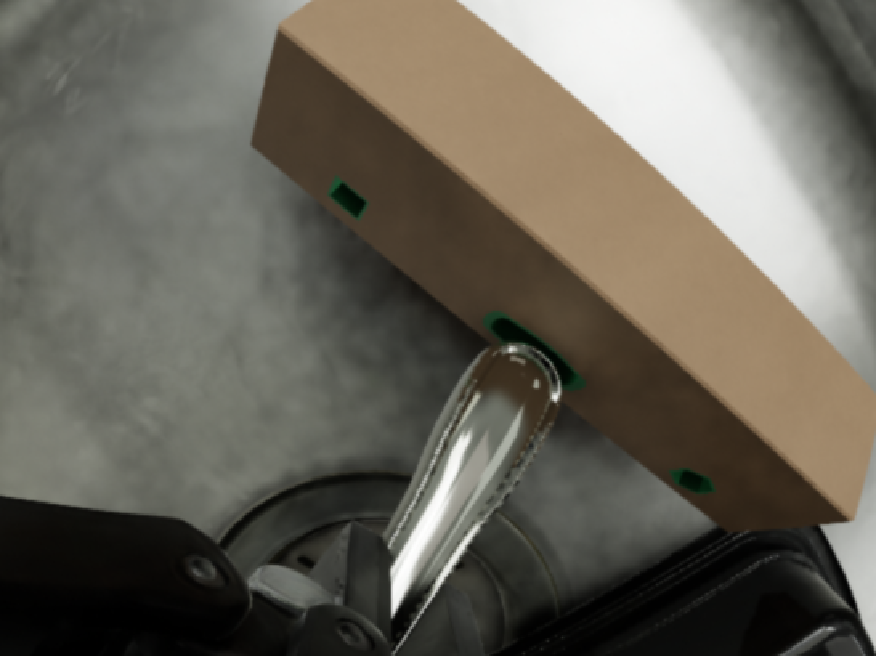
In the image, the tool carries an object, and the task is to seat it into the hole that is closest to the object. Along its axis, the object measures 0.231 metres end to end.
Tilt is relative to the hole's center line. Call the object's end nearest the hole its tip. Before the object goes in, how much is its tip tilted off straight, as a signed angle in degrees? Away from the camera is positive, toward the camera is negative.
+2°

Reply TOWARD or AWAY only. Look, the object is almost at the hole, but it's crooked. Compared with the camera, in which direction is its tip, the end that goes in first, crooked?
AWAY

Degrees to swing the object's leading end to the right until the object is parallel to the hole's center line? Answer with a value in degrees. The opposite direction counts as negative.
2

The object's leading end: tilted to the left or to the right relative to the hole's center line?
Left

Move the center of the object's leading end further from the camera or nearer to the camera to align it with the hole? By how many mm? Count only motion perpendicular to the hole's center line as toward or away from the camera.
Further, 1 mm
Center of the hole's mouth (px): (534, 352)
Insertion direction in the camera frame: [0.52, -0.69, 0.51]
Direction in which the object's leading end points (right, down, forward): [0.48, -0.68, 0.55]
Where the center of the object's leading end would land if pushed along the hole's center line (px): (535, 352)
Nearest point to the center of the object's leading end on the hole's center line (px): (533, 354)
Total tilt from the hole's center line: 3°
